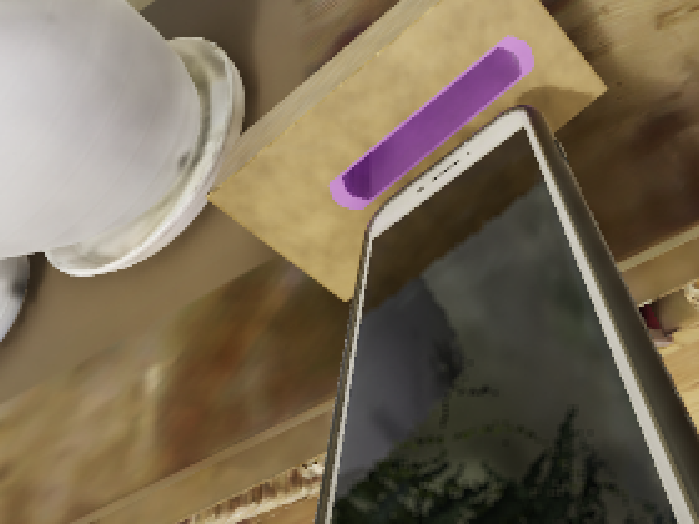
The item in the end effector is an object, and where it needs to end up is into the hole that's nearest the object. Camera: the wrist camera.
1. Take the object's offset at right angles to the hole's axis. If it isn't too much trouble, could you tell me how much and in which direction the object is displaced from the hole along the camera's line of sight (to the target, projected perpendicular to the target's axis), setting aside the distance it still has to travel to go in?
8 mm away from the camera
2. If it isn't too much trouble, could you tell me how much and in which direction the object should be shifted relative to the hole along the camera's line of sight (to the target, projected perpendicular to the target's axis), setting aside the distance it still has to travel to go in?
8 mm toward the camera
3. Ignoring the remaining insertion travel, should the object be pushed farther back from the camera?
No.
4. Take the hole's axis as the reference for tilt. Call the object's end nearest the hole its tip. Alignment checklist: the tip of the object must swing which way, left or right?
left
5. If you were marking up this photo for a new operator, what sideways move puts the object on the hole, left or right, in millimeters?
Left, 4 mm
